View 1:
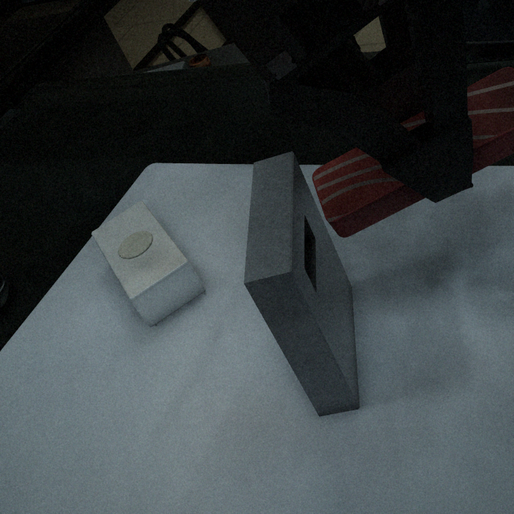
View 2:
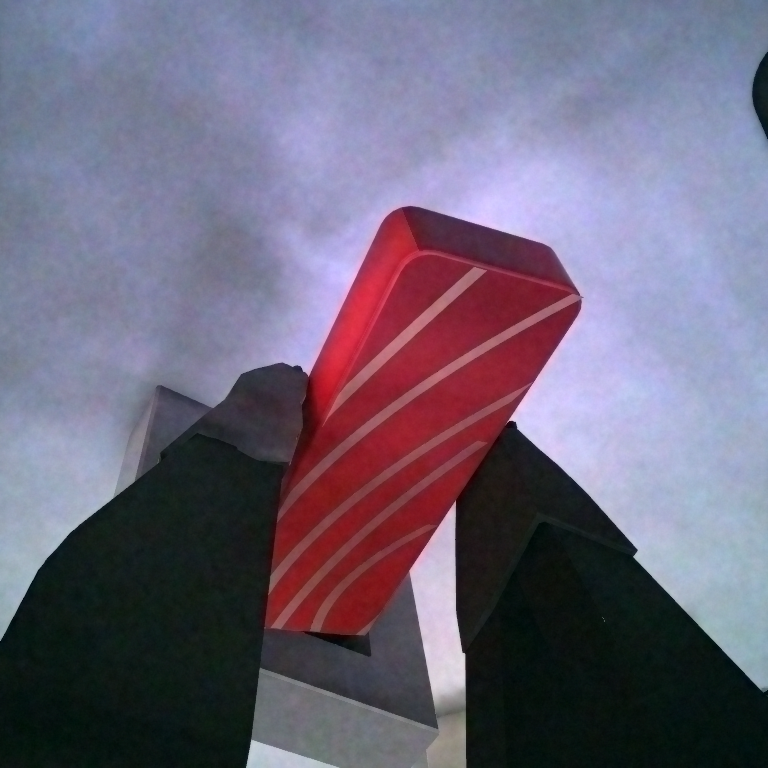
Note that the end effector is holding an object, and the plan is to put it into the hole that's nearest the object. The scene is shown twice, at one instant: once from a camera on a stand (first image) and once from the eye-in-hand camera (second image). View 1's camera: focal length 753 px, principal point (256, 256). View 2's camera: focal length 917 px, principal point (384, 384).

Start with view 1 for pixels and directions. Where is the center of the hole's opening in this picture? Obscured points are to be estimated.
(310, 252)
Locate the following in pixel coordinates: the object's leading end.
(324, 206)
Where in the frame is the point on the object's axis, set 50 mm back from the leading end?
(458, 135)
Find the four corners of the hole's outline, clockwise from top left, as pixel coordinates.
(304, 213), (315, 238), (316, 293), (304, 268)
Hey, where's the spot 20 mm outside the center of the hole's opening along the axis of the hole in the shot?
(365, 238)
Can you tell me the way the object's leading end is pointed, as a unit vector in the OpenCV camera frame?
[-0.86, 0.44, 0.27]
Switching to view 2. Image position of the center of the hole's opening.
(304, 609)
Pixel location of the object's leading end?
(291, 605)
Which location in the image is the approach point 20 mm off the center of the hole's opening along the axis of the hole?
(358, 534)
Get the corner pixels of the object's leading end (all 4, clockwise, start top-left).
(218, 573), (353, 587), (363, 638), (222, 626)
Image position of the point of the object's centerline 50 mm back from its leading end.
(412, 392)
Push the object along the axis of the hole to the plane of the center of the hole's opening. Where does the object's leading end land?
(266, 642)
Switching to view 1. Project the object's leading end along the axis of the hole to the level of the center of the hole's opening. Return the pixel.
(299, 213)
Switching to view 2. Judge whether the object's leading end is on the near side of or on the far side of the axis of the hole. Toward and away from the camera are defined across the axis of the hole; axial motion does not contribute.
near side
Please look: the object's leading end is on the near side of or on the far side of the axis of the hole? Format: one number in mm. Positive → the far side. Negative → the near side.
-14
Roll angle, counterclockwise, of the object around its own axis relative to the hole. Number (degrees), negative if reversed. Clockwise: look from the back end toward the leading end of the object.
10
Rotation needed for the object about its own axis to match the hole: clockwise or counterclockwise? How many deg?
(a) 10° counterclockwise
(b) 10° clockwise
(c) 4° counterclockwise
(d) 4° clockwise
b
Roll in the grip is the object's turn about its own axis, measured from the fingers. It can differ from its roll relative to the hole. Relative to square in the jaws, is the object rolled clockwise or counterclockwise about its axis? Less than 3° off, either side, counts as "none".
counterclockwise
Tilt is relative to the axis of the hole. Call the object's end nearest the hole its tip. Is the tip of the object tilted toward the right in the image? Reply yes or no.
yes
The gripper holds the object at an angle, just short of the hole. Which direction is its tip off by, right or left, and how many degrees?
Right, 4 degrees
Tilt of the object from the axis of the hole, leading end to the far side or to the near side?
far side
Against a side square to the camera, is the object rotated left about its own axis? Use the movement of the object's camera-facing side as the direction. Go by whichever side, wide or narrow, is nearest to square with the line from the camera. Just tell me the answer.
no
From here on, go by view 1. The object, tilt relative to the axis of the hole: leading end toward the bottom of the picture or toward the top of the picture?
down
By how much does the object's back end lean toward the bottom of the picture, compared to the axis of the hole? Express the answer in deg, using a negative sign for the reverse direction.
-12
